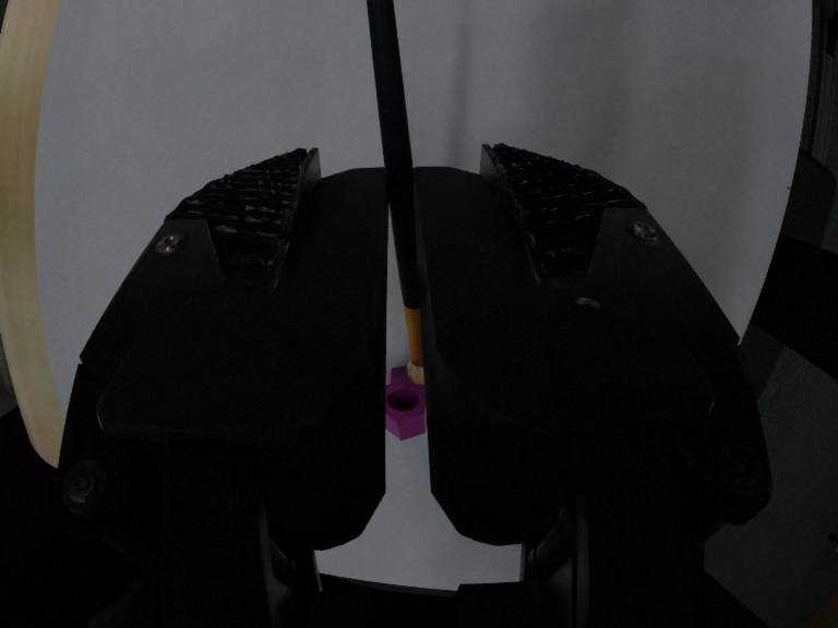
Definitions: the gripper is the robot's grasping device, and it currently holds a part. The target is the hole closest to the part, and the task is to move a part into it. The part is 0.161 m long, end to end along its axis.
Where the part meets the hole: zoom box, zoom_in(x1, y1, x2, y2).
zoom_in(370, 300, 500, 430)
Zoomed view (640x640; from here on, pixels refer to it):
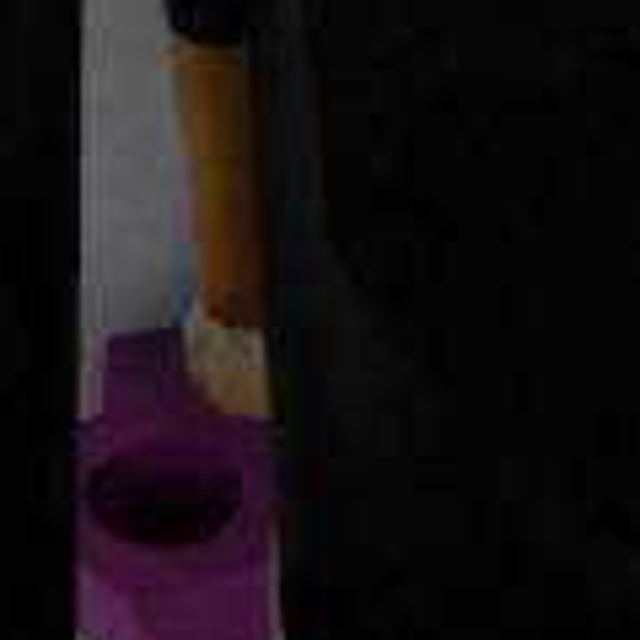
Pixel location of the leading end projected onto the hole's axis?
[151, 425]
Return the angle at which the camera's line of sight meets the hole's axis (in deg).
31
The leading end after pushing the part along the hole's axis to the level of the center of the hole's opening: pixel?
[268, 462]
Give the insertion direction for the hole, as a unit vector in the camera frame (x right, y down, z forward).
[0.06, 0.67, 0.74]
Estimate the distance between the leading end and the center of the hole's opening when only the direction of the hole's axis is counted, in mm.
11
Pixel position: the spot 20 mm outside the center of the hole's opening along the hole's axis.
[141, 368]
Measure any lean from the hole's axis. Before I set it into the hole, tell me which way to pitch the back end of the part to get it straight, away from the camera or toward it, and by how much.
Away from the camera by 4°
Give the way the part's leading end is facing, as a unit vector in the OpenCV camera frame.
[0.07, 0.62, 0.78]
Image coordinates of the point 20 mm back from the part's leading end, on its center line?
[247, 267]
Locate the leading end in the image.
[262, 394]
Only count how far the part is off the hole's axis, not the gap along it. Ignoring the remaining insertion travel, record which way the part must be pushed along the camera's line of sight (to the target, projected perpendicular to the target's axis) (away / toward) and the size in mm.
Toward, 2 mm
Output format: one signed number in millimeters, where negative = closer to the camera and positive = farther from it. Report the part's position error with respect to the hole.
2
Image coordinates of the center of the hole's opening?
[163, 492]
